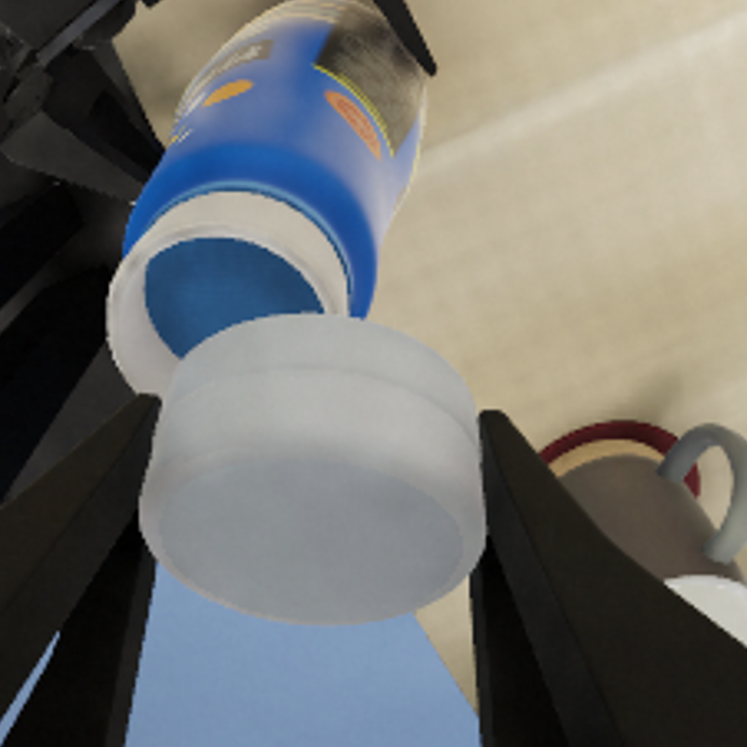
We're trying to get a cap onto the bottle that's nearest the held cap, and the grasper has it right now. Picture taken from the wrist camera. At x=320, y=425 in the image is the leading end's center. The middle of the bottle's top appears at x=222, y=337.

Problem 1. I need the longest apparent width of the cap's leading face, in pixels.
313
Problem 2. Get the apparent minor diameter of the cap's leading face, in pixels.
203
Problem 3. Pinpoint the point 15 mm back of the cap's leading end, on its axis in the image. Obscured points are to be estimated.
x=312, y=516
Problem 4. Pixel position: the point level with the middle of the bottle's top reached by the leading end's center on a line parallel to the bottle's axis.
x=324, y=384
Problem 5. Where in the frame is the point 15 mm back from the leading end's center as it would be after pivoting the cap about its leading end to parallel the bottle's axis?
x=313, y=490
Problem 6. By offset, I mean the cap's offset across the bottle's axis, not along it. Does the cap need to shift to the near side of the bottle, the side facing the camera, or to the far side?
near
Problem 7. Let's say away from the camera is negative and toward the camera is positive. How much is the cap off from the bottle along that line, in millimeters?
-4 mm
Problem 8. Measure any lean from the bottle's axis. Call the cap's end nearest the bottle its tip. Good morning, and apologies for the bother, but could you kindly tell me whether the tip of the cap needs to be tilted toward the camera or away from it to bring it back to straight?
Away
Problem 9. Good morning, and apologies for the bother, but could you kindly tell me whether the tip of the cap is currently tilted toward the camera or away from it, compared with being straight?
Toward
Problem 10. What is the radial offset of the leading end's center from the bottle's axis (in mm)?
16
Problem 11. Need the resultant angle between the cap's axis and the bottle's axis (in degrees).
18
